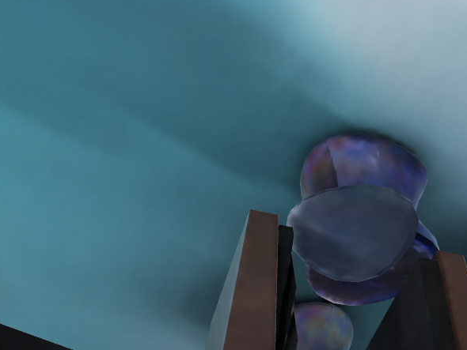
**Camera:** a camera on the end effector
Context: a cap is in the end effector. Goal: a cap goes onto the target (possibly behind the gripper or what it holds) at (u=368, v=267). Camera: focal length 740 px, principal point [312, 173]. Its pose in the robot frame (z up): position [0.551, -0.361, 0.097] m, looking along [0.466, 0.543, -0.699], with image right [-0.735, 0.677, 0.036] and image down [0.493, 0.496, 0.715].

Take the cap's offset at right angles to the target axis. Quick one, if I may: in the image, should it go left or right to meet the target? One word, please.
right

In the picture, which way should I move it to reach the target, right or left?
right

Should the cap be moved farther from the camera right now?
Yes

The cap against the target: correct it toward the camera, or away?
away

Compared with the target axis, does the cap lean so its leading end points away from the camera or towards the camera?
away

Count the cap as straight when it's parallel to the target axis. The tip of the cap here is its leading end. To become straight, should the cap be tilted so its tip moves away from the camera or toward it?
It should be tilted so its tip moves toward the camera.

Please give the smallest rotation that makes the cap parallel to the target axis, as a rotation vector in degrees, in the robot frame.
[-5, 4, 0]

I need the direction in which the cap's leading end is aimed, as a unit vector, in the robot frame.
[0.07, 0.09, -0.99]

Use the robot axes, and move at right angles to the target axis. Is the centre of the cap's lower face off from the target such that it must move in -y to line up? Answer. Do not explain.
no

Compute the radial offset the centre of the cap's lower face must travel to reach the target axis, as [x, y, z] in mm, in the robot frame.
[5.8, 11.4, 0.0]
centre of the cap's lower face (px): [352, 230]
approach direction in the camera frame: [-0.04, -0.71, 0.70]
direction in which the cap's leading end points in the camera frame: [-0.03, -0.63, 0.78]
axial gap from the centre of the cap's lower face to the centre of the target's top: 2.0 mm
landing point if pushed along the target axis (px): [351, 220]
